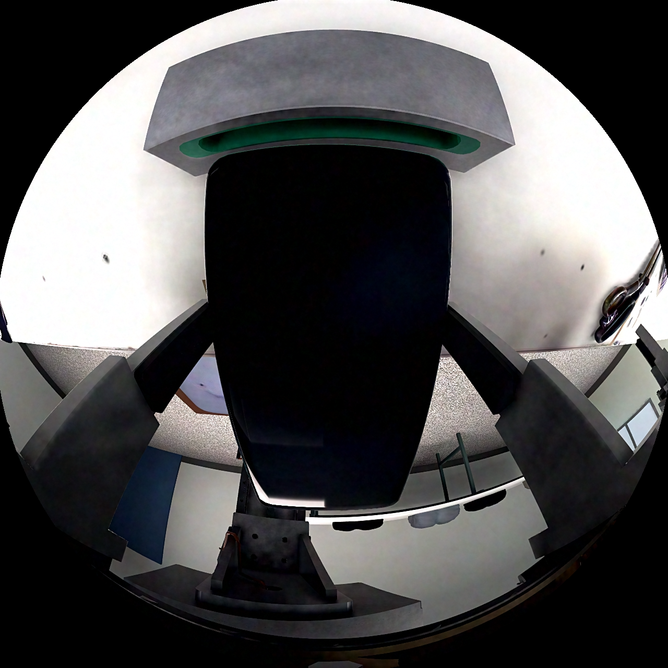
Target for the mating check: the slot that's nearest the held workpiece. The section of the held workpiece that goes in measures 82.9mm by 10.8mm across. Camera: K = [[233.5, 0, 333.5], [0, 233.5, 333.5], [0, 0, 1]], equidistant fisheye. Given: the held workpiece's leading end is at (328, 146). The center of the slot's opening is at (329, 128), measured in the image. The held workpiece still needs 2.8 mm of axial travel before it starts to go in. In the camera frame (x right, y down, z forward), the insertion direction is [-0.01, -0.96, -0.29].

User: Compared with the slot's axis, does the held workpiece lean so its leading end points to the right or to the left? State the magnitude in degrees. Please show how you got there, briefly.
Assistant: Leading end at (328, 146)
50 mm back along its center line: (327, 293)
If it were straight, that would be at (330, 293)
The difference has a component of 2.8 px to the left
At about 3.14 px/mm, that's 2.8 / 3.14 = 0.9 mm
Its tail end leans asin(0.9 / 50) = 1° that way, so its leading end points to the right
Answer: right, 1 deg

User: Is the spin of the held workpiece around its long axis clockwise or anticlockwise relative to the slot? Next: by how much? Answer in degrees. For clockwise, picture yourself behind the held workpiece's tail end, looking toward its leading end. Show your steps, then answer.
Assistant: Across its leading end, its midline runs from (221, 157) to (436, 158)
Matched to the slot, that would run from (222, 158) to (436, 158)
So it's rolled about 1° clockwise
Answer: clockwise, 1 deg

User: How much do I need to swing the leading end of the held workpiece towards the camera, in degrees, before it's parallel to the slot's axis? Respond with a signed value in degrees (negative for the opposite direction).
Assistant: -1

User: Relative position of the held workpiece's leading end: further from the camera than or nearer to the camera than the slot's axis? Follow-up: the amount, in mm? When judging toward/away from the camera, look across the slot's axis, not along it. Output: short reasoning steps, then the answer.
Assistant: Leading end at (328, 146), slot at (329, 128)
Gap along the axis ≈ 2.8 mm
Pushed straight in, it lands at (328, 139)
Its miss has a component of 11.5 px further from the camera
Scale that way ≈ 1.5 px/mm
Offset = 11.5 / 1.5 = 7.7 mm
Answer: further, 7.7 mm
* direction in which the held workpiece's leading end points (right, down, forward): [0.01, -0.95, -0.31]
